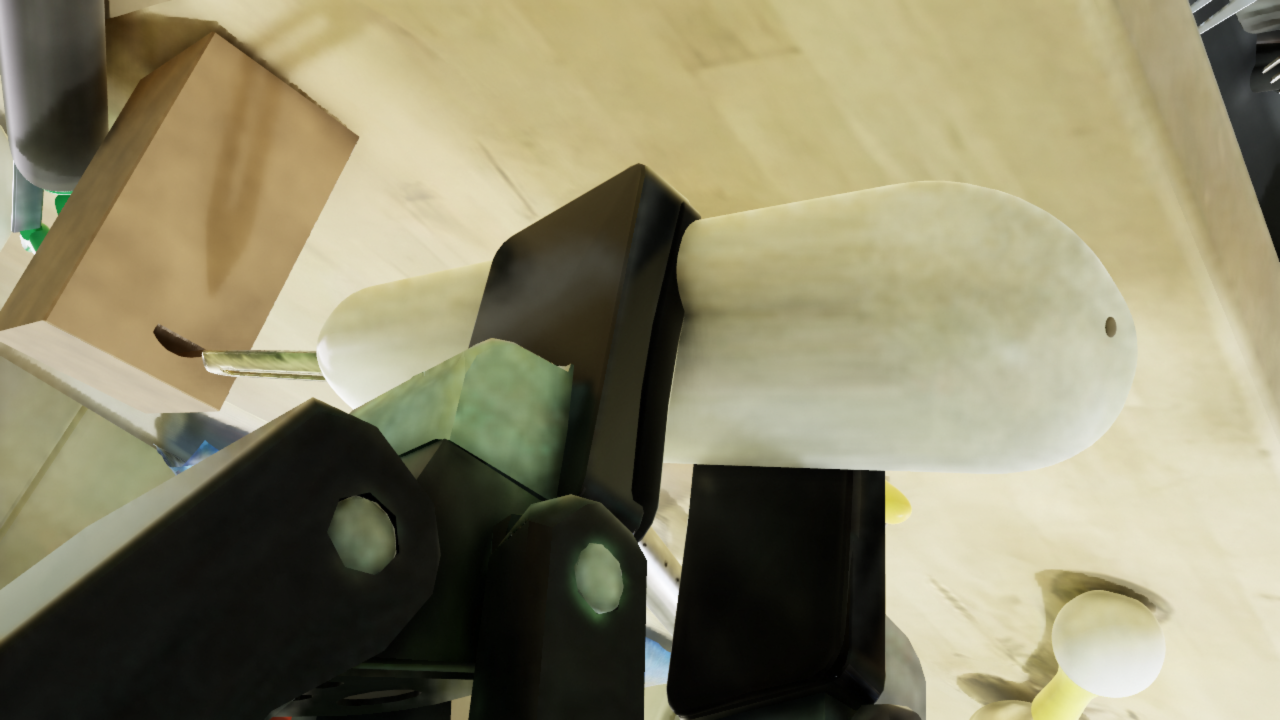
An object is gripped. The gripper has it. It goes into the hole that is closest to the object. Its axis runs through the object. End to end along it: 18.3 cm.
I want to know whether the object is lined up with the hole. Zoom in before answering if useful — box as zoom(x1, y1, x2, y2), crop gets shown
zoom(110, 270, 310, 470)
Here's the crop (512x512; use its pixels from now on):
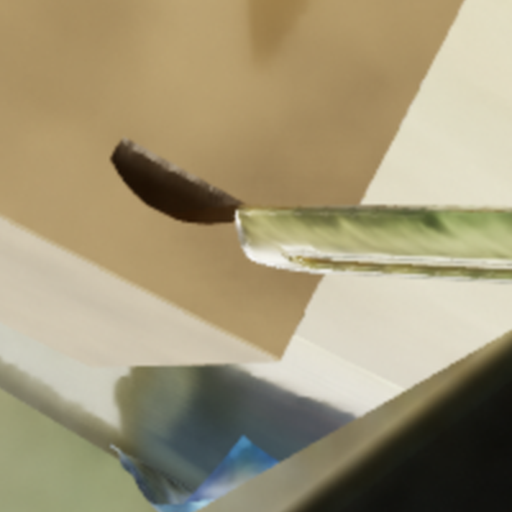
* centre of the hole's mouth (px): (173, 191)
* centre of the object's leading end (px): (255, 256)
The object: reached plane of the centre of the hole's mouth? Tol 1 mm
no
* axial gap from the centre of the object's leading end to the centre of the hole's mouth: 8 mm
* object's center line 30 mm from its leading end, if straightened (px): (422, 239)
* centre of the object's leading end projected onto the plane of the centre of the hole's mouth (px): (213, 260)
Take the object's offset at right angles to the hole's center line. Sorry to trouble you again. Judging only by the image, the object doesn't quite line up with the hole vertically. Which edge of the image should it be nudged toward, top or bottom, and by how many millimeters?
Top, 6 mm
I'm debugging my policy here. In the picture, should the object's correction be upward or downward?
Upward
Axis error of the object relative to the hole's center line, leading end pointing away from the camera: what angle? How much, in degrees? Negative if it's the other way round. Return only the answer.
0
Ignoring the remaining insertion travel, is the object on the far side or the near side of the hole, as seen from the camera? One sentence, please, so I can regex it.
It is on the far side.
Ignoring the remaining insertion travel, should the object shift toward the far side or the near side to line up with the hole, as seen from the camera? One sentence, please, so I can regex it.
It should shift toward the near side.
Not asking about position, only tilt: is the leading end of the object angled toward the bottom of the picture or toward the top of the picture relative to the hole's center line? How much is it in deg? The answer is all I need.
up, 1 degree
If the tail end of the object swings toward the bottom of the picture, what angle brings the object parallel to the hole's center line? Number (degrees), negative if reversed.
-1
